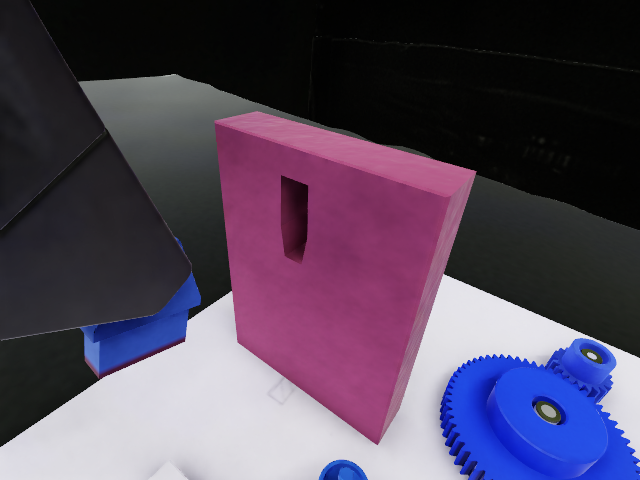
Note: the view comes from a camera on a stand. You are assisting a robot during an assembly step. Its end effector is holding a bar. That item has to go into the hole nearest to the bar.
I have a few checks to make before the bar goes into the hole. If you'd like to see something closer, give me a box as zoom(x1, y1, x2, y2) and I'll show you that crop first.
zoom(120, 120, 330, 330)
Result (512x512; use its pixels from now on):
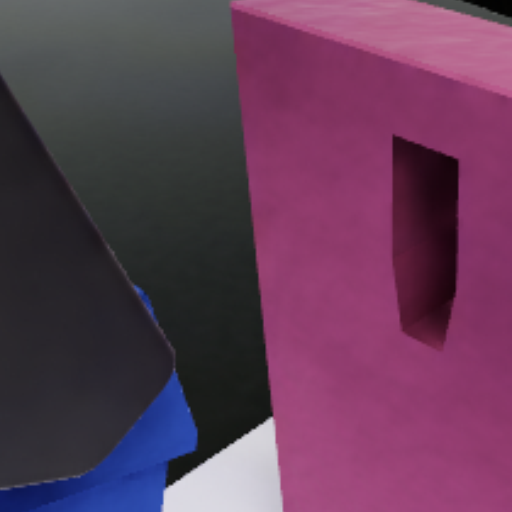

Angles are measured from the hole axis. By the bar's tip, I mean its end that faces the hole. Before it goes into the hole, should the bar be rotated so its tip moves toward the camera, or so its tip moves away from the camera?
It should be rotated so its tip moves toward the camera.

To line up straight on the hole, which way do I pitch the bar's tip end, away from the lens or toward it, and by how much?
Toward the lens, 9°

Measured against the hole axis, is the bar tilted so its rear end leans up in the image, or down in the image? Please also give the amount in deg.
13° up

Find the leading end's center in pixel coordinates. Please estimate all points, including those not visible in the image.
(170, 399)

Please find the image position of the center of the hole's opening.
(424, 252)

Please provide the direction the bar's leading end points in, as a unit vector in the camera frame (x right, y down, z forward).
[0.59, -0.16, 0.79]

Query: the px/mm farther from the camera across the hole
5.6

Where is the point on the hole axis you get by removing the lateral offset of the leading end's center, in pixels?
(172, 399)

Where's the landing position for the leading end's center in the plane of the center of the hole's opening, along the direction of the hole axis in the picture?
(422, 252)
